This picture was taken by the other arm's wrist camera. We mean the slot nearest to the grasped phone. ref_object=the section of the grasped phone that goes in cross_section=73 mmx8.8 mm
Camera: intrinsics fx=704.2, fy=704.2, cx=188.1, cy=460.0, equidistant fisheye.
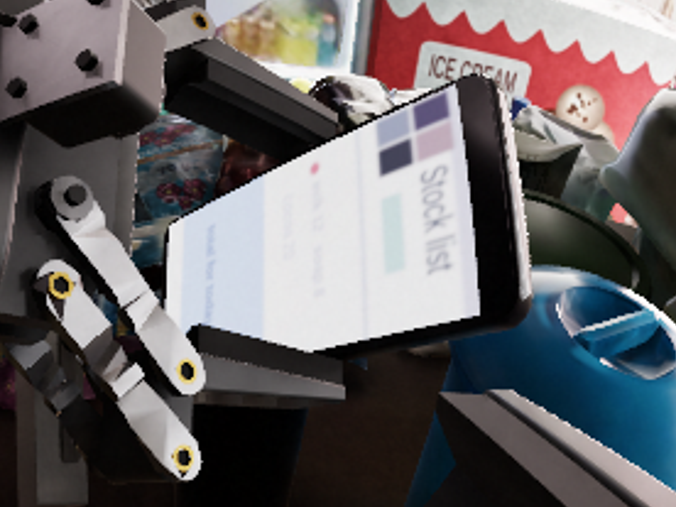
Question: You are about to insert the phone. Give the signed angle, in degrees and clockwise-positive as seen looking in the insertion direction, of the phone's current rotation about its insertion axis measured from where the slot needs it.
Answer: +3°
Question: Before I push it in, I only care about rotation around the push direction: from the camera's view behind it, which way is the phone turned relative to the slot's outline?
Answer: Clockwise
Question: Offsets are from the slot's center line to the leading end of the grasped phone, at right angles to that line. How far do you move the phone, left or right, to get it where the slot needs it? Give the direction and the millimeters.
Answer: 11 mm left
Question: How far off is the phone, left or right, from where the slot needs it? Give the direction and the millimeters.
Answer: 11 mm right
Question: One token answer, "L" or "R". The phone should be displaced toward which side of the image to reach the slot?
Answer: L
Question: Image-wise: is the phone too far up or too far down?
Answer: Too far up
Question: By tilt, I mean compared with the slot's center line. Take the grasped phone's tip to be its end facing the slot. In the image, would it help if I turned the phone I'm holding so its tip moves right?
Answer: Yes
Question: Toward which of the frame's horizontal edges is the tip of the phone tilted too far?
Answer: Toward the top edge
